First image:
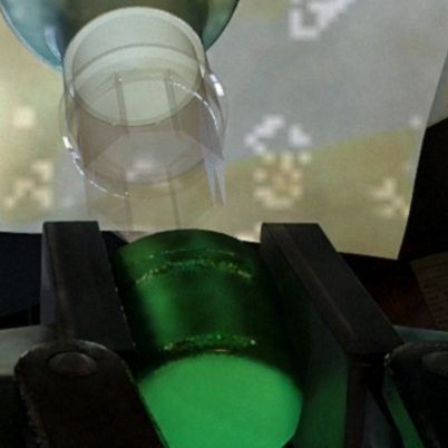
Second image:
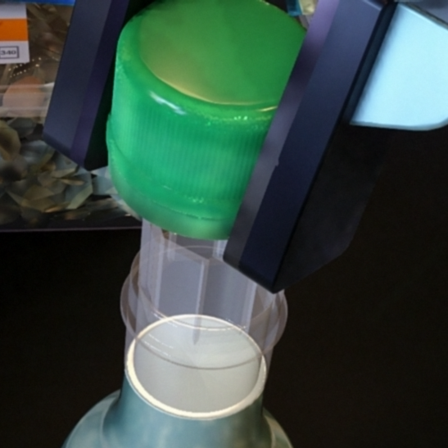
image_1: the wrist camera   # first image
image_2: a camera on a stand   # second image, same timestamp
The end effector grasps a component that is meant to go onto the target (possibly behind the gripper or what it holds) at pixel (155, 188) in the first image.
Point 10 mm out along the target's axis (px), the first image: (163, 235)
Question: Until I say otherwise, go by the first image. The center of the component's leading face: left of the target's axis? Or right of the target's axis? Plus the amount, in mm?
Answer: Right, 1 mm
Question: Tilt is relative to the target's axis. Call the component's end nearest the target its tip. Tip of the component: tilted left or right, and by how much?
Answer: Left by 3.4°
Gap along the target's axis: 14 mm
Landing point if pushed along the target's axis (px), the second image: (197, 249)
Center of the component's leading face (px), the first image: (177, 296)
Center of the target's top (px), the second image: (217, 217)
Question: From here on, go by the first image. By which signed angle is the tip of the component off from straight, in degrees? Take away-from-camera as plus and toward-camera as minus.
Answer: -3.7°
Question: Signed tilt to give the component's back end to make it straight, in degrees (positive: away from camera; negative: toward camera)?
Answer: -3.7°
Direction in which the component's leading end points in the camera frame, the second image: [-0.18, 0.63, 0.76]
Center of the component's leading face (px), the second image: (206, 171)
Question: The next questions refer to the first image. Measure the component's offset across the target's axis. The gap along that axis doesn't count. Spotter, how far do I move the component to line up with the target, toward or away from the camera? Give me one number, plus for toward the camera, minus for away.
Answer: +8 mm
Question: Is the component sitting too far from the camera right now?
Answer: Yes
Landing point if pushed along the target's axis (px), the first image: (166, 229)
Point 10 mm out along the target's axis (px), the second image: (224, 161)
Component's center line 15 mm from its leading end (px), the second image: (220, 79)
